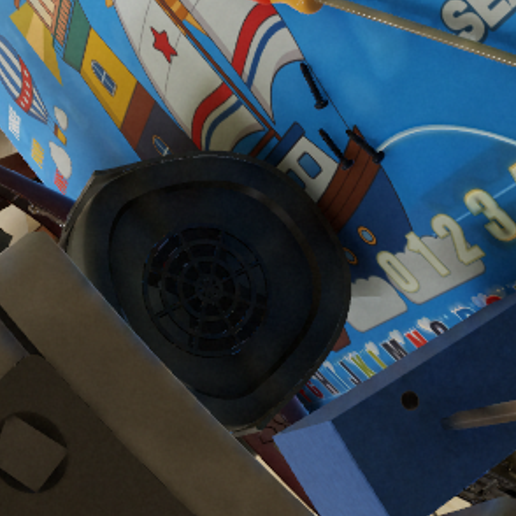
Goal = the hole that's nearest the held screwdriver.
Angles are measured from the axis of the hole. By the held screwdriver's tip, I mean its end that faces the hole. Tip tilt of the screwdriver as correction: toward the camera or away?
As correction, the tip should be tilted 2° toward the camera.

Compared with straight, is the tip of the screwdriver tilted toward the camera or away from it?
The tip is tilted 2° away from the camera.

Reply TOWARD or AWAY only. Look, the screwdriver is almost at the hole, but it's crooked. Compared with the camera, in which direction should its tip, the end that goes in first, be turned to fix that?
TOWARD

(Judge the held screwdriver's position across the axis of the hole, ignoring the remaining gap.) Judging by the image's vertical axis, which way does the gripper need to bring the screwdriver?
Up

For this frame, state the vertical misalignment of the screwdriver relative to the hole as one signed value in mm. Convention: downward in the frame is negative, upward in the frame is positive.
-9 mm

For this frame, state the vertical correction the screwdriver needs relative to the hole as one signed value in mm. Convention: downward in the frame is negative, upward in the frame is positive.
+9 mm
